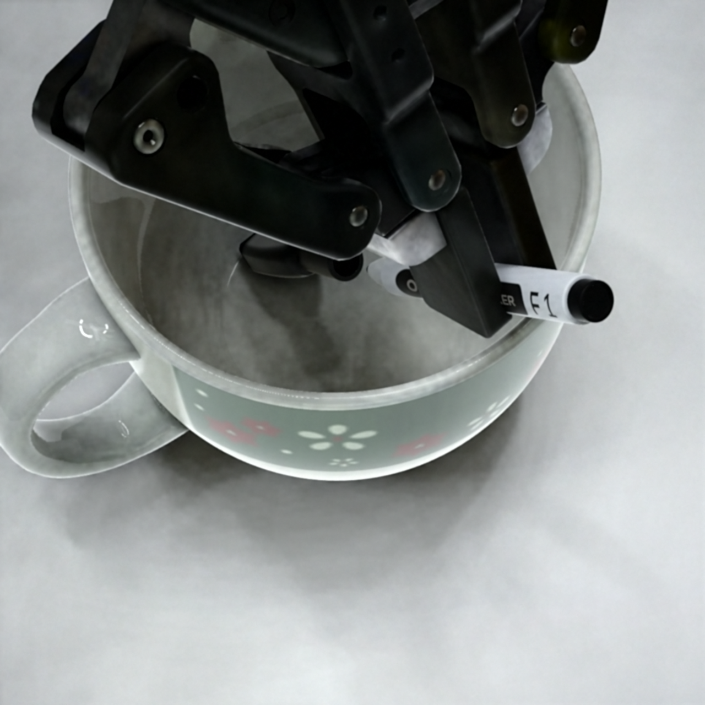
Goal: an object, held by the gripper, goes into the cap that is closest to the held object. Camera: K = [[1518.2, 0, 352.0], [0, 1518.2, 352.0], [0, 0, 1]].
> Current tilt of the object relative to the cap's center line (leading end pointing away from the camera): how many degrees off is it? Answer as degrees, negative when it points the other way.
1.3
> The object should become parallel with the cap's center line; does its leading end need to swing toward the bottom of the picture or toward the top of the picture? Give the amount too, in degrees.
3.9° up
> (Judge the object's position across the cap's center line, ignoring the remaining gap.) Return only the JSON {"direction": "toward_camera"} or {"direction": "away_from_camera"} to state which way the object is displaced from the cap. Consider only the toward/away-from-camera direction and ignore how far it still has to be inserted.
{"direction": "toward_camera"}
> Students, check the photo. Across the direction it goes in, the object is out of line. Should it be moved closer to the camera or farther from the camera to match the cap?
Farther
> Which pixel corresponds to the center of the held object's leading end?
(366, 268)
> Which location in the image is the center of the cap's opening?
(346, 261)
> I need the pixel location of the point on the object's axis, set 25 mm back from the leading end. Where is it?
(419, 276)
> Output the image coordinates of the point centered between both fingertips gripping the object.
(490, 294)
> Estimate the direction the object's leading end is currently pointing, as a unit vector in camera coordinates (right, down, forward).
[-0.47, -0.12, 0.88]
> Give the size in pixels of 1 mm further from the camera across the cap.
3.5
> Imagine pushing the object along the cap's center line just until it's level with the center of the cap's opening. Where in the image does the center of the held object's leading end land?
(338, 260)
